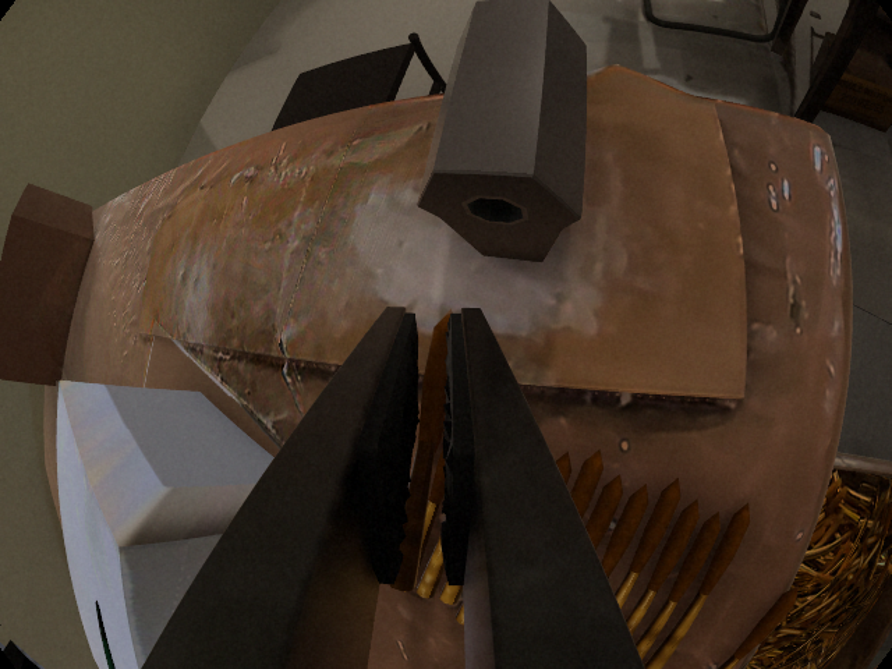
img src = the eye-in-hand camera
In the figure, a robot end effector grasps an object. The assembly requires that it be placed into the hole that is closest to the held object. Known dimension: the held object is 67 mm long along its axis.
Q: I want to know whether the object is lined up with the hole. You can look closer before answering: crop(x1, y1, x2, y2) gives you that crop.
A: crop(340, 120, 670, 450)
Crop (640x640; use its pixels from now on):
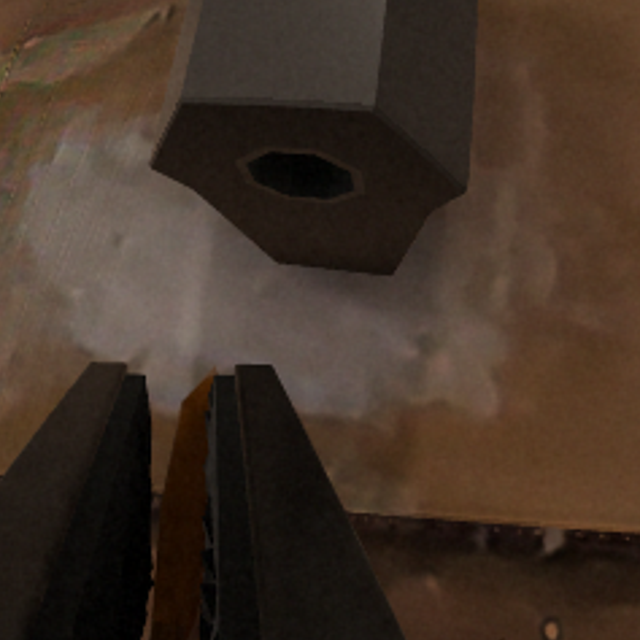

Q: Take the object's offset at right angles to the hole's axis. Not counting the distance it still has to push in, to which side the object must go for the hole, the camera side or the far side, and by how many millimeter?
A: To the camera side, 8.3 mm.

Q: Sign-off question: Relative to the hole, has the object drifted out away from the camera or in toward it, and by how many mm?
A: Out away from the camera, 8.3 mm

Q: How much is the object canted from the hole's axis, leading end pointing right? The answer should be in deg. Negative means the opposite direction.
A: 0

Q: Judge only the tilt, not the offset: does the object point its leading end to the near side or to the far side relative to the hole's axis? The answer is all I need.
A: Far side

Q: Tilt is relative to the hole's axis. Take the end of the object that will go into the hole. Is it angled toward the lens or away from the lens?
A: Away from the lens
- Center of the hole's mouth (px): [300, 176]
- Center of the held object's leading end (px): [214, 365]
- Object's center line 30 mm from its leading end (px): [169, 621]
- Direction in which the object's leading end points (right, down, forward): [0.17, -0.97, 0.14]

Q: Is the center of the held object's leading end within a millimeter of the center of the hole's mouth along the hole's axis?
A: No
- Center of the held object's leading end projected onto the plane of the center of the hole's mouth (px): [246, 194]
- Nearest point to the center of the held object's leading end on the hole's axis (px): [269, 364]
